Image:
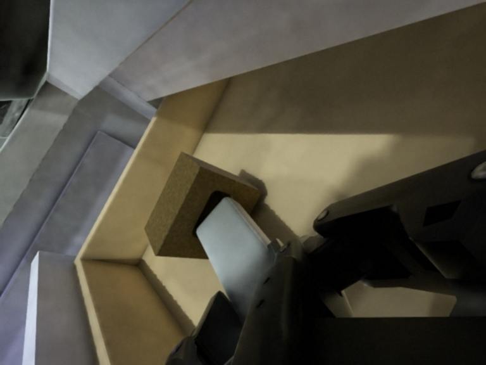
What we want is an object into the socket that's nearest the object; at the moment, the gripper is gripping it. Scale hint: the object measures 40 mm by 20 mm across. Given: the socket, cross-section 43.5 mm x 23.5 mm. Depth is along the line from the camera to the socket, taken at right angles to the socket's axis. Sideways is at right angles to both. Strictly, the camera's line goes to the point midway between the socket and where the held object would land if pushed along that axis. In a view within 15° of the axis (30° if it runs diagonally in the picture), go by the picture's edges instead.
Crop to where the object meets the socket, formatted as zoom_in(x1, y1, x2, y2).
zoom_in(160, 160, 290, 290)
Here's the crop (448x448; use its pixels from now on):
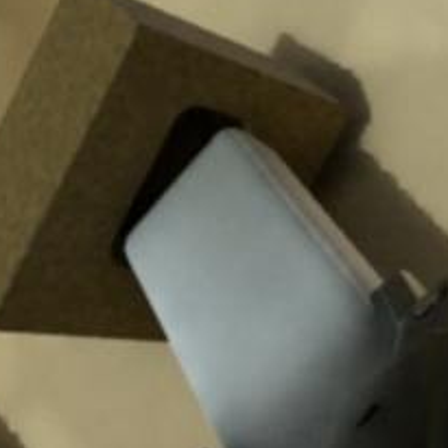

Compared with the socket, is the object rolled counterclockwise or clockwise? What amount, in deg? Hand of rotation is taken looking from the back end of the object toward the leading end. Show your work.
Across its leading end, its midline runs from (145, 249) to (245, 134)
Matched to the socket, that would run from (156, 252) to (235, 130)
So it's rolled about 11° clockwise
=> 11° clockwise

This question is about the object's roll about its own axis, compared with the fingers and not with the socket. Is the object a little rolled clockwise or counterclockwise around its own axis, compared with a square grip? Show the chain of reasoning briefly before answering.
Across its leading end, its midline runs from (145, 249) to (245, 134)
Square in the fingers, that would run from (137, 245) to (252, 139)
So it's rolled about 9° counterclockwise
=> Counterclockwise

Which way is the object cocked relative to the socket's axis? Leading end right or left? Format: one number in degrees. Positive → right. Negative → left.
7

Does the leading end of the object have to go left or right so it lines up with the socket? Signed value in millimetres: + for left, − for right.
2.0

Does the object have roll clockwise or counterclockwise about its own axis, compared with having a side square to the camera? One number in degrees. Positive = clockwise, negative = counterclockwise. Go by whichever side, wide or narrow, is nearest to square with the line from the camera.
-22

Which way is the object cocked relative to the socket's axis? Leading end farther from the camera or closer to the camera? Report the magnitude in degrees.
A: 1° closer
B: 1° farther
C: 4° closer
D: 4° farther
C

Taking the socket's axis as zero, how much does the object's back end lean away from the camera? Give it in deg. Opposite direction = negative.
4

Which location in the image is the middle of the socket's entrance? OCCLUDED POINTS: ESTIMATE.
(182, 192)

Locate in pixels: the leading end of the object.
(195, 192)

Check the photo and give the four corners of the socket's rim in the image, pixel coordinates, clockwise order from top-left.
(185, 99), (259, 124), (180, 274), (101, 263)

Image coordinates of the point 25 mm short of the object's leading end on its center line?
(241, 263)

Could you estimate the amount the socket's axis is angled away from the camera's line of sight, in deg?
42

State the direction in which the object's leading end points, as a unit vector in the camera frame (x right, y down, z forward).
[-0.49, -0.50, 0.72]

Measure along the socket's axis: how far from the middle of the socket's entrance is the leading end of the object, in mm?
2.5 mm

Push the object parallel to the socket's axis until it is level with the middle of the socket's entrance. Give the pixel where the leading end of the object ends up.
(190, 187)
